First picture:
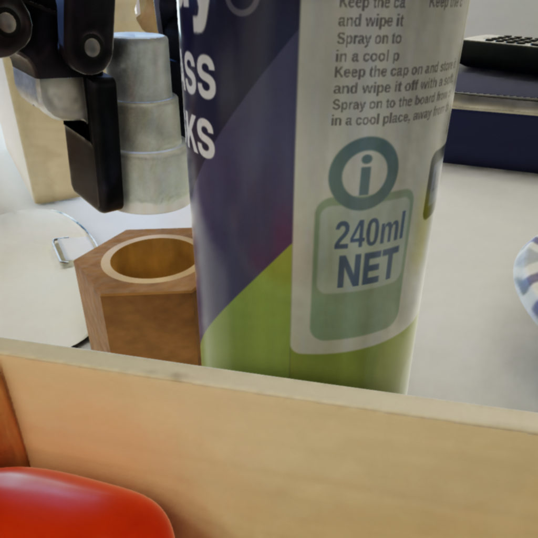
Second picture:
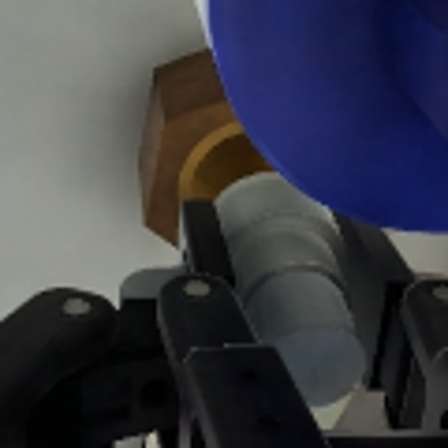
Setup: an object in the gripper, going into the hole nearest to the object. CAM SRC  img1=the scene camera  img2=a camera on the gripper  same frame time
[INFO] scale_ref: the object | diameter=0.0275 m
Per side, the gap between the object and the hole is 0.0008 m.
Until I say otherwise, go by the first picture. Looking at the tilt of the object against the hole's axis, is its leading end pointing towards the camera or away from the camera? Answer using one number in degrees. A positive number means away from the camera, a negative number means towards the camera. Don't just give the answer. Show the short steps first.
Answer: If it were straight, the object would be seen about 69° from end-on
It's seen about 68° from end-on
Its tail end leans 69 - 68 = 1° towards the camera, so its leading end points away from the camera
=> 1

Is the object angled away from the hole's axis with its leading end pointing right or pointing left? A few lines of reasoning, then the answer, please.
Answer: Leading end at (149, 197)
30 mm back along its center line: (143, 99)
If it were straight, that would be at (138, 99)
The difference has a component of 4.5 px right
At about 3.58 px/mm, that's 4.5 / 3.58 = 1.3 mm
Its tail end leans asin(1.3 / 30) = 2° that way, so its leading end points left
=> left

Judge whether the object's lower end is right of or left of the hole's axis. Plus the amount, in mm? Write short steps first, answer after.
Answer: Leading end at (149, 197), hole at (155, 256)
Gap along the axis ≈ 20.8 mm
Pushed straight in, it lands at (156, 257)
Its miss has a component of 1.4 px right
Scale that way ≈ 3.08 px/mm
Offset = 1.4 / 3.08 = 0.5 mm
=> right, 0.5 mm

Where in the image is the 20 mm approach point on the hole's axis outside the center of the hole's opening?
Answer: (148, 200)

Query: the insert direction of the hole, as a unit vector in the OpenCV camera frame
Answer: [0.00, 0.88, 0.48]

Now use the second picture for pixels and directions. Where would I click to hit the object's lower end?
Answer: (266, 231)

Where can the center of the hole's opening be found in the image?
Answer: (252, 189)

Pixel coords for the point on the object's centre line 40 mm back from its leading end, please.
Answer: (302, 340)

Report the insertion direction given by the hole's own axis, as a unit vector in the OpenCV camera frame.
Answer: [-0.09, -0.48, 0.87]

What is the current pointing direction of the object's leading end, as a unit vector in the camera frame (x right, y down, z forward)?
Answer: [-0.07, -0.45, 0.89]

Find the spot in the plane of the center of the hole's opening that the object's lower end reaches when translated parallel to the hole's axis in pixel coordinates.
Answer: (251, 187)
